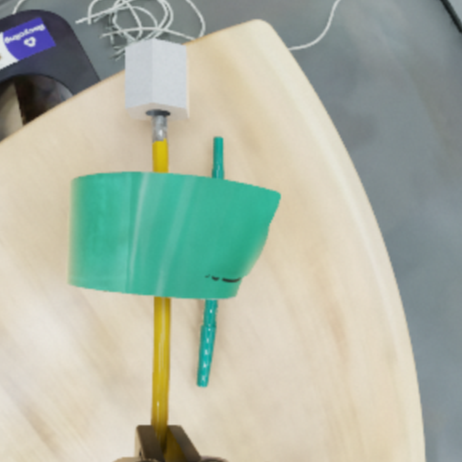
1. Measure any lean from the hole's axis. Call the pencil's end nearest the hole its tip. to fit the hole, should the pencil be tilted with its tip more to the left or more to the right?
right

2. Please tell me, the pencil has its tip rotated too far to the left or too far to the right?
Too far to the left.

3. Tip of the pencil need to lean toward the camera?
Yes

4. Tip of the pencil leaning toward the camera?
No

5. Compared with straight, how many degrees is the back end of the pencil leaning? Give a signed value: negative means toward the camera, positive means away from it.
-17°
